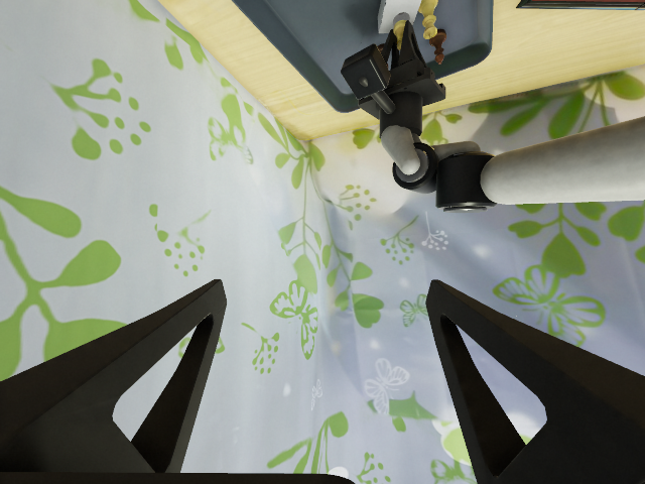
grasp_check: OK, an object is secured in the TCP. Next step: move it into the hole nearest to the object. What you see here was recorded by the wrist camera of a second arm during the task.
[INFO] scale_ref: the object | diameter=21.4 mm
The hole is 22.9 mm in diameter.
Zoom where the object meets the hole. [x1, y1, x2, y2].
[340, 0, 450, 110]
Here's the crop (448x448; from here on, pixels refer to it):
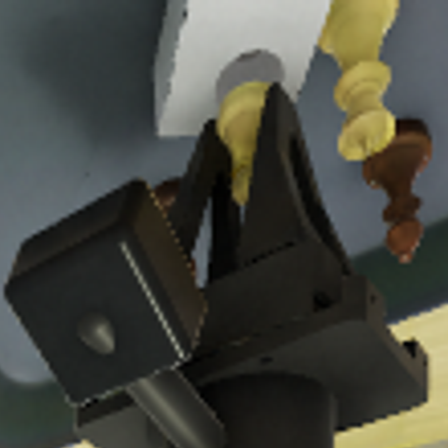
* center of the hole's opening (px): (249, 82)
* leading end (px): (250, 108)
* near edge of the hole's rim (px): (246, 52)
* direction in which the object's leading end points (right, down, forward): [0.05, -1.00, 0.06]
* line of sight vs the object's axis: 48°
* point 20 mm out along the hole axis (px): (252, 135)
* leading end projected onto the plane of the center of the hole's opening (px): (248, 82)
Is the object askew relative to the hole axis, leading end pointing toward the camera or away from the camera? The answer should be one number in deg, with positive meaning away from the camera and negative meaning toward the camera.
-2
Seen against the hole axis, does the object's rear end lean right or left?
left
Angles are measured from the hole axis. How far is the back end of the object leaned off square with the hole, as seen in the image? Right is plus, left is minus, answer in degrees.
-5°
